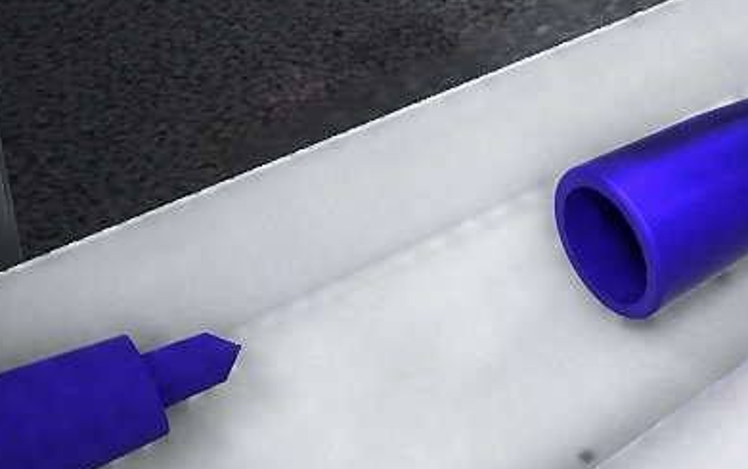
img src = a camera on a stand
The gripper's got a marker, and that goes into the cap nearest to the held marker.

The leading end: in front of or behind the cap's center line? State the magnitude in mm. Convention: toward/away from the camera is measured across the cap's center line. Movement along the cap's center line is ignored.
In front, 4.0 mm
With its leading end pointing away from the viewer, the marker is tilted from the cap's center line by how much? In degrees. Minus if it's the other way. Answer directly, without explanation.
-7
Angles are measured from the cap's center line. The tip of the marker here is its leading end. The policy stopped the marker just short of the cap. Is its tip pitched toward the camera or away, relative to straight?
Its tip is pitched toward the camera.
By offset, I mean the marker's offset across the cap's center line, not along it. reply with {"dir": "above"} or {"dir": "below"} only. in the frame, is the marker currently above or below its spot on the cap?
{"dir": "above"}
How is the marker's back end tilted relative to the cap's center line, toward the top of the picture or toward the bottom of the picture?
Up
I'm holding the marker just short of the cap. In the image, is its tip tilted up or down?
Down
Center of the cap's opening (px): (604, 246)
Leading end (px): (242, 345)
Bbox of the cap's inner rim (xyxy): [563, 186, 647, 304]
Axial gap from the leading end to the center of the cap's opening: 33.3 mm
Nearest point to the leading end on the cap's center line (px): (264, 421)
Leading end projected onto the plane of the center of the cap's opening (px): (593, 177)
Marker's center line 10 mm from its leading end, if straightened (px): (111, 408)
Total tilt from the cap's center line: 9°
